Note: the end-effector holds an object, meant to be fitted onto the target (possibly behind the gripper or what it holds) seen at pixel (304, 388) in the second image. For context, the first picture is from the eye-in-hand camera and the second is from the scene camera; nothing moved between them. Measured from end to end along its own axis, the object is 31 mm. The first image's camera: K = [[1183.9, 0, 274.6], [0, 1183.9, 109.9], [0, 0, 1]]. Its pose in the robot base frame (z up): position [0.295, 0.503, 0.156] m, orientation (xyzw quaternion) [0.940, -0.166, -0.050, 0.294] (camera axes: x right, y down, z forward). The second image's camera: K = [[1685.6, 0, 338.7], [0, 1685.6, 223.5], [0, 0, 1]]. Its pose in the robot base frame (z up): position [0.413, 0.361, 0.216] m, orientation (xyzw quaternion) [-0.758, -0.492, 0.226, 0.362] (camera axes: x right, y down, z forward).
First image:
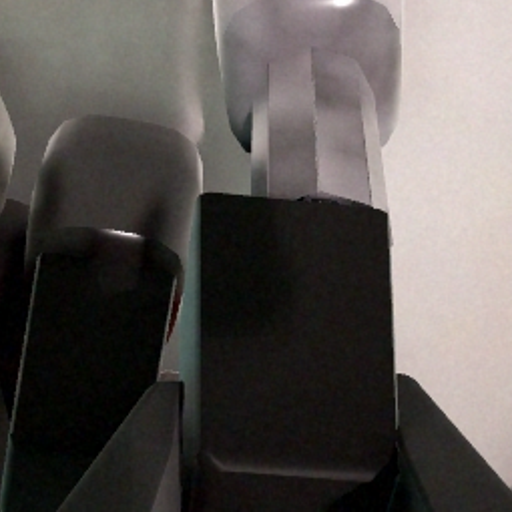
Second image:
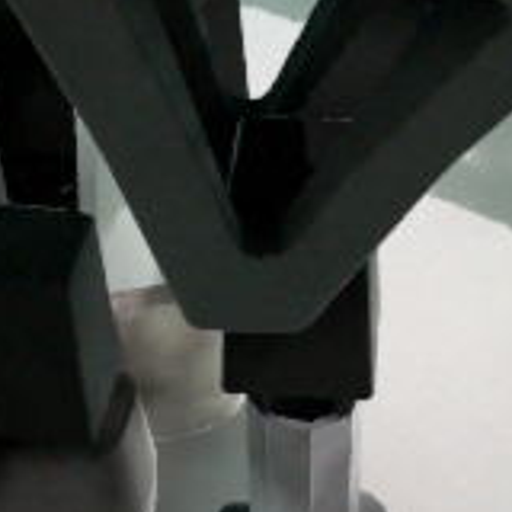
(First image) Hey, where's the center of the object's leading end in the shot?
(281, 273)
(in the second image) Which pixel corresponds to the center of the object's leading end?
(302, 343)
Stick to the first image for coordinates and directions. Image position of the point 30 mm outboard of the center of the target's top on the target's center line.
(333, 480)
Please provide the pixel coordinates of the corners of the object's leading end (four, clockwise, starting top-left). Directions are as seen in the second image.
(235, 289), (380, 296), (374, 401), (218, 393)
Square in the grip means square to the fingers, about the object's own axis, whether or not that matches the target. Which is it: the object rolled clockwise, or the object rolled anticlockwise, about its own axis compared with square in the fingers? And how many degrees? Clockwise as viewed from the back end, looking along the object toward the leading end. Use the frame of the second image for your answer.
9° clockwise
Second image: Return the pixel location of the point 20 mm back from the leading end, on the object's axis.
(302, 225)
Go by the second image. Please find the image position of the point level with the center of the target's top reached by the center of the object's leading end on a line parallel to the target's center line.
(302, 365)
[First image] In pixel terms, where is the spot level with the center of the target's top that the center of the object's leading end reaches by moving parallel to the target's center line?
(281, 247)
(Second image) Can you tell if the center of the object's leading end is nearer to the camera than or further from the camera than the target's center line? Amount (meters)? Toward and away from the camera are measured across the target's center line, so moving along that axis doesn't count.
0.004 m further
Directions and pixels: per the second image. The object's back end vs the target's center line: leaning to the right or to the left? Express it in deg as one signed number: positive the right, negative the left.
0
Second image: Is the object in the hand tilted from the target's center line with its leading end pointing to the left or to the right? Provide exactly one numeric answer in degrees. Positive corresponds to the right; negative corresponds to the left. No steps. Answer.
0
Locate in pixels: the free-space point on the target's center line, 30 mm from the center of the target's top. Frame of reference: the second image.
(304, 208)
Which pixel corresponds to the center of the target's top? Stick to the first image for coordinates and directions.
(321, 247)
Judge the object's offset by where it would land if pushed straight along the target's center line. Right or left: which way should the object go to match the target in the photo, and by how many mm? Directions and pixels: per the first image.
Right, 4 mm
